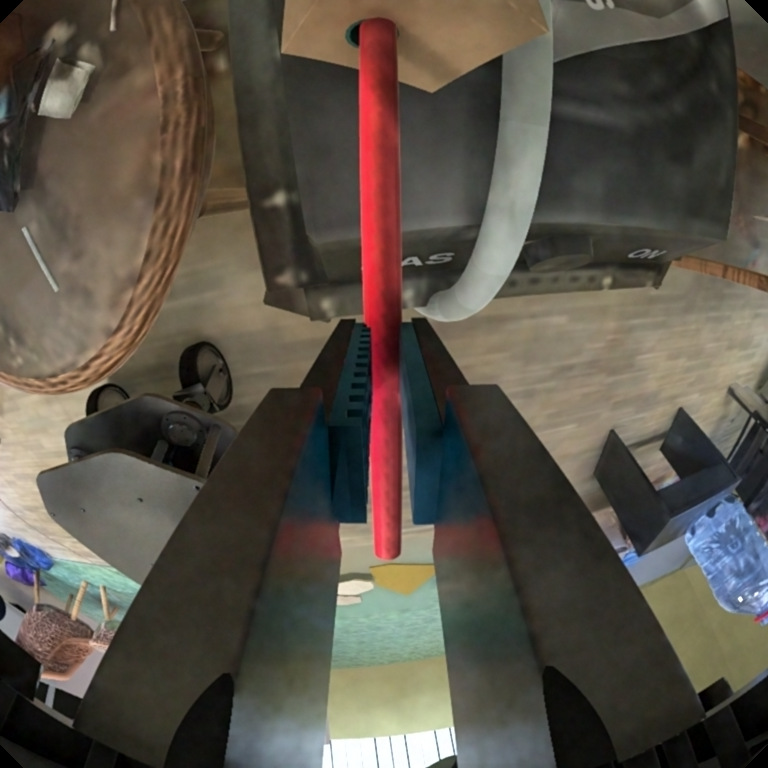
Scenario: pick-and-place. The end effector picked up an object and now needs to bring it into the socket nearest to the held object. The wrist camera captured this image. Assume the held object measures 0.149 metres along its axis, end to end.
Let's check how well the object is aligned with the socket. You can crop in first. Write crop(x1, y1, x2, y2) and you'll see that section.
crop(320, 0, 450, 130)
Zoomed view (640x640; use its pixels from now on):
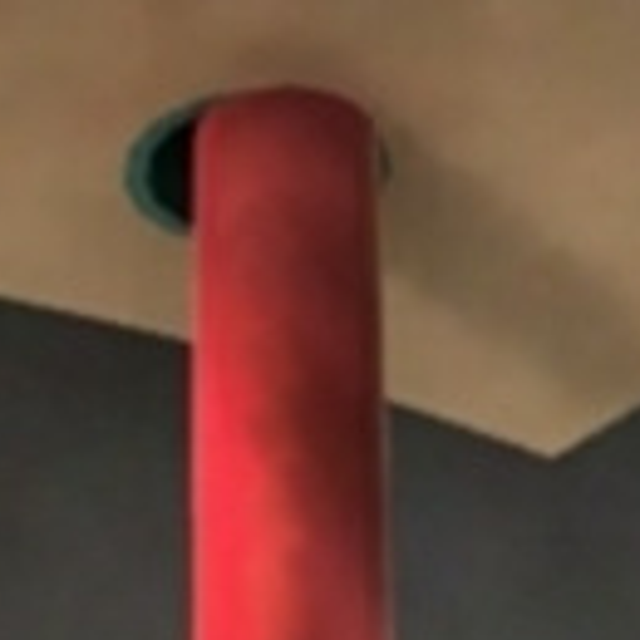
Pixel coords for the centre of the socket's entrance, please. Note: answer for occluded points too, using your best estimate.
(256, 172)
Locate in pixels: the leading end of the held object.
(286, 139)
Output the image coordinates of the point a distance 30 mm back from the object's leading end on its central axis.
(295, 551)
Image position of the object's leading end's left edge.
(195, 143)
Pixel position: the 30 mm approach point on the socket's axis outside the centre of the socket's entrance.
(282, 570)
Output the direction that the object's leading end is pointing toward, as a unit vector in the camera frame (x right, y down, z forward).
[-0.02, -0.97, -0.24]
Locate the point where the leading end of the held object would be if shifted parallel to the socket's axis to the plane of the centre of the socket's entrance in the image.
(286, 133)
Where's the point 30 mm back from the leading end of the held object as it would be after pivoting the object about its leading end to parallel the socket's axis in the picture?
(317, 544)
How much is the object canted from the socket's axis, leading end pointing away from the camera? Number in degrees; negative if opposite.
-1
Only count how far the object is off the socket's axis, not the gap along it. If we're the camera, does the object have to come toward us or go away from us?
away from us
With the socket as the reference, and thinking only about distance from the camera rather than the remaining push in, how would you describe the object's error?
Closer to the camera than the target
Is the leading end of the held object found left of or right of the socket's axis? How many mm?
right, 1.8 mm
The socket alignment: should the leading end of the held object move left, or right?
left
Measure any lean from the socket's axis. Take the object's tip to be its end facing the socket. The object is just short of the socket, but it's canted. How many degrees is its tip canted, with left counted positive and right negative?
-2°
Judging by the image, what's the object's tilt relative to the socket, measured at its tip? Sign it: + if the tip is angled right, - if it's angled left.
2°
